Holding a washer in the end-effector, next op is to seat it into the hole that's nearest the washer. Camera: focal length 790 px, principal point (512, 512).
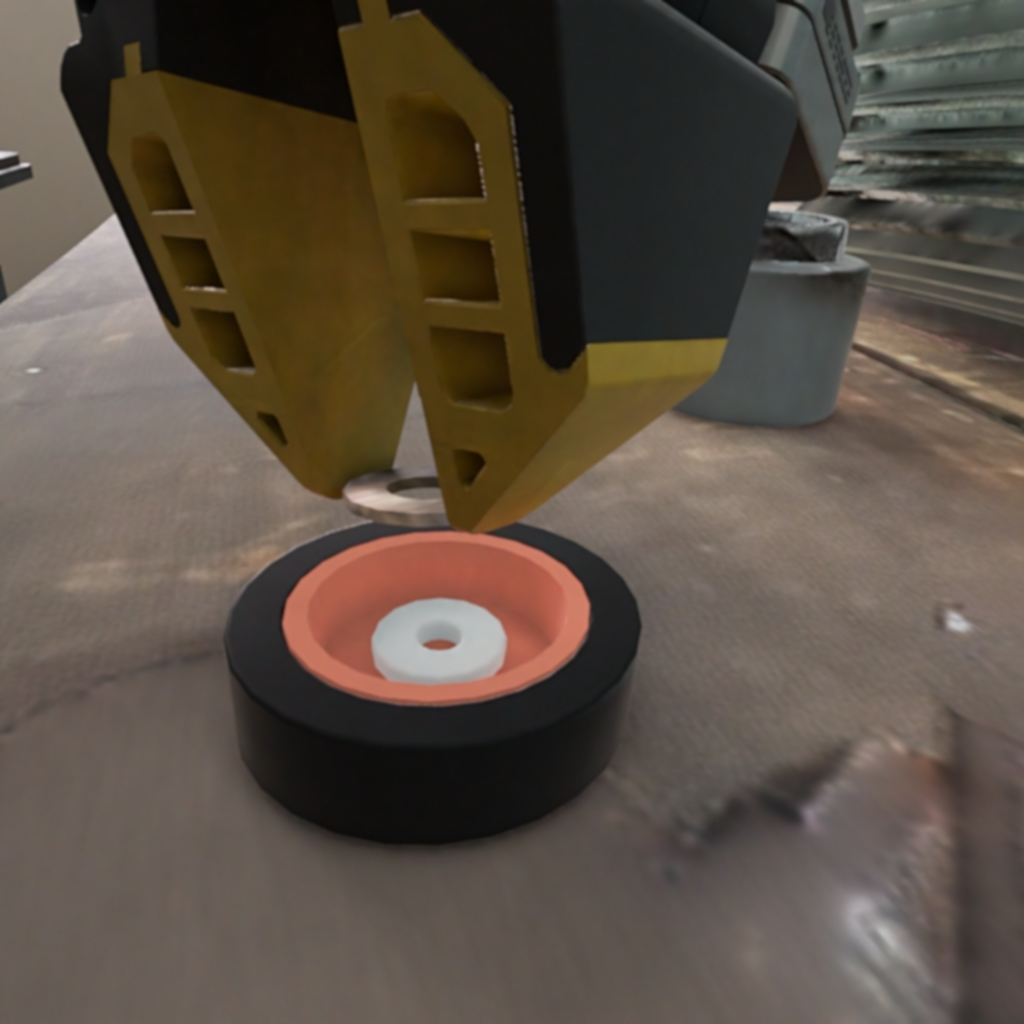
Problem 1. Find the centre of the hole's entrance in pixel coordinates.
(440, 602)
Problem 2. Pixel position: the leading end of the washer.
(428, 499)
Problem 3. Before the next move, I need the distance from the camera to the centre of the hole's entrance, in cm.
14.0 cm
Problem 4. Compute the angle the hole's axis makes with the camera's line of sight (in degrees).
56°
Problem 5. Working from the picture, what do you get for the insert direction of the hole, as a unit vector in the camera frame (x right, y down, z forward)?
[-0.06, 0.88, 0.46]
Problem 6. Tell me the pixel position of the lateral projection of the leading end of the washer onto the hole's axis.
(442, 492)
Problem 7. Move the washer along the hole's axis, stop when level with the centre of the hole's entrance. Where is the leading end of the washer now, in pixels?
(426, 610)
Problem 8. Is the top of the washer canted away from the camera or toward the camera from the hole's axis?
away
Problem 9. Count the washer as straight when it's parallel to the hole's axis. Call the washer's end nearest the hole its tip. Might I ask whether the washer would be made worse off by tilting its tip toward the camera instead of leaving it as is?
Yes
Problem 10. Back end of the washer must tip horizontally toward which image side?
Right
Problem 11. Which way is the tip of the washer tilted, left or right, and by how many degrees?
Right, 2 degrees
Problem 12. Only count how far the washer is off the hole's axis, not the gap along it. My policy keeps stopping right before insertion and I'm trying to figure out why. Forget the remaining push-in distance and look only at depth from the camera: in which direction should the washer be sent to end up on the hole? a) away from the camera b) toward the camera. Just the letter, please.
a
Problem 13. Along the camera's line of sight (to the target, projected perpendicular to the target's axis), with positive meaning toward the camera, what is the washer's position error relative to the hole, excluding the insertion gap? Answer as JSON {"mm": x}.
{"mm": 2.7}
